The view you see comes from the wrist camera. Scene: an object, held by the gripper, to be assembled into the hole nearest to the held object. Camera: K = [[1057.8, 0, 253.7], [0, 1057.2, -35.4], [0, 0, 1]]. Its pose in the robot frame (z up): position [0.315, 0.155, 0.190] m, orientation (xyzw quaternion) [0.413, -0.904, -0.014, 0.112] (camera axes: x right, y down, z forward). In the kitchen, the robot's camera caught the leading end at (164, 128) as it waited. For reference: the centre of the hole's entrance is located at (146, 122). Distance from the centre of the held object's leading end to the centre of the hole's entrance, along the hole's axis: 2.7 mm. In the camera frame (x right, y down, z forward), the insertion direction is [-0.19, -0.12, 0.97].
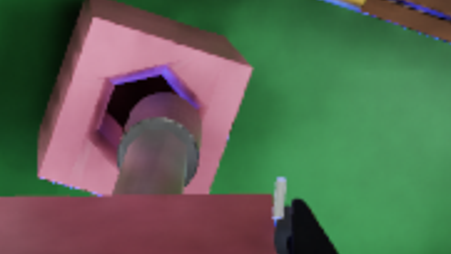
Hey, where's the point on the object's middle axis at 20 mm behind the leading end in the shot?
(154, 172)
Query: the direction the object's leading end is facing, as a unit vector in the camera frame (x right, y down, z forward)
[-0.01, -0.13, 0.99]
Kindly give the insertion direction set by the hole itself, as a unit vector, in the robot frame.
[0.00, 0.00, -1.00]
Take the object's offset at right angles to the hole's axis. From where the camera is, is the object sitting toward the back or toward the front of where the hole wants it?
back
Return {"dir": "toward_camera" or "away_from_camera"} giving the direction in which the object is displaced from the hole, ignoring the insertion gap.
{"dir": "away_from_camera"}
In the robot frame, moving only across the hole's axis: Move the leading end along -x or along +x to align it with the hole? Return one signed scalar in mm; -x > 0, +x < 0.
-1.9
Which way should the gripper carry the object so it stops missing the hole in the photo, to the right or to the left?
It should carry it to the left.
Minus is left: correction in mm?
-2.2 mm
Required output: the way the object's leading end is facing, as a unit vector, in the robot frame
[-0.10, -0.15, -0.98]
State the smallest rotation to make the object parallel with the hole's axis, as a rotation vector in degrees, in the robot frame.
[8, -6, 0]
